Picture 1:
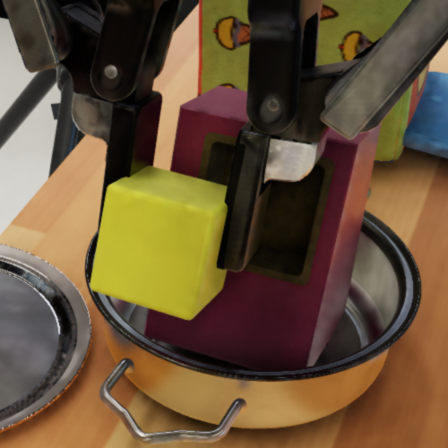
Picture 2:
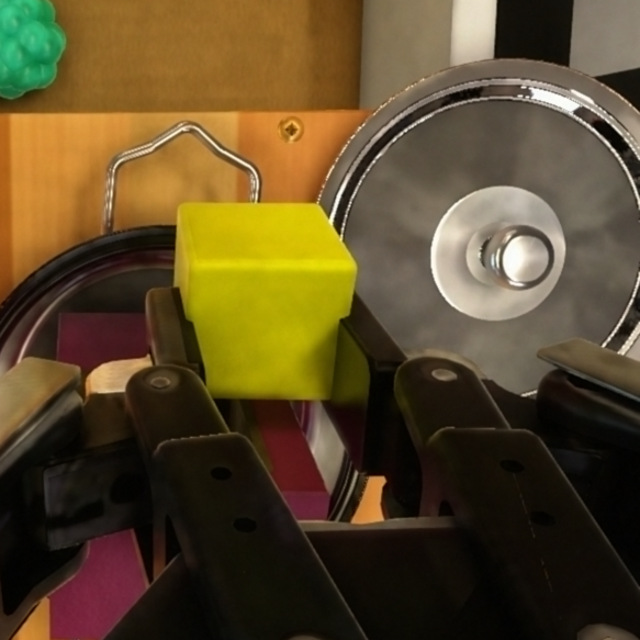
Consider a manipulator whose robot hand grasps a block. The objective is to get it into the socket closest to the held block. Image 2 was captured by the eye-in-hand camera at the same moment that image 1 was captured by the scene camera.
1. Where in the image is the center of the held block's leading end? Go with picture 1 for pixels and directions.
(184, 227)
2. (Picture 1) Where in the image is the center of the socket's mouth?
(257, 209)
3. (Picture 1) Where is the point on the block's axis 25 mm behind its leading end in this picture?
(154, 249)
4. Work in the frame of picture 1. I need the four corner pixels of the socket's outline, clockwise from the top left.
(212, 140), (326, 166), (301, 277), (193, 249)
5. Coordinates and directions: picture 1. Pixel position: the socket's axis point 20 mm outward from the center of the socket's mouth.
(236, 229)
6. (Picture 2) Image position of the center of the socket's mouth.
(165, 416)
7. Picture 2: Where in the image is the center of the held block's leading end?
(247, 360)
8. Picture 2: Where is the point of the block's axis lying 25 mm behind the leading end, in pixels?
(258, 249)
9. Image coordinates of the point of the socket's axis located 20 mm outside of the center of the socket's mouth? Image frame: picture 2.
(171, 328)
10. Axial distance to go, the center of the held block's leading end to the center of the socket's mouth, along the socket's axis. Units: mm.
9.1 mm
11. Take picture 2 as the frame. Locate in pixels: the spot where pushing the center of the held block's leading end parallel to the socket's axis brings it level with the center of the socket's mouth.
(243, 398)
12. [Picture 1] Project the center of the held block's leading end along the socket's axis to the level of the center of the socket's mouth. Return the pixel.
(195, 218)
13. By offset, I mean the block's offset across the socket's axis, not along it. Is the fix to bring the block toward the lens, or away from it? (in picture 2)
Toward the lens, 9.9 mm.
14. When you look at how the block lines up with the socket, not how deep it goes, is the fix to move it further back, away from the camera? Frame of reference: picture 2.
No
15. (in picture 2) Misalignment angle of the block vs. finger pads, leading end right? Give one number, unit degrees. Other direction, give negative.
-2.2
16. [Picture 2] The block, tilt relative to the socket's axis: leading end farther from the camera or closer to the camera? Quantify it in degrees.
farther, 2.8°
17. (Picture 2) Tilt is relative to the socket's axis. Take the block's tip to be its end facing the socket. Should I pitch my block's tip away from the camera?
No.
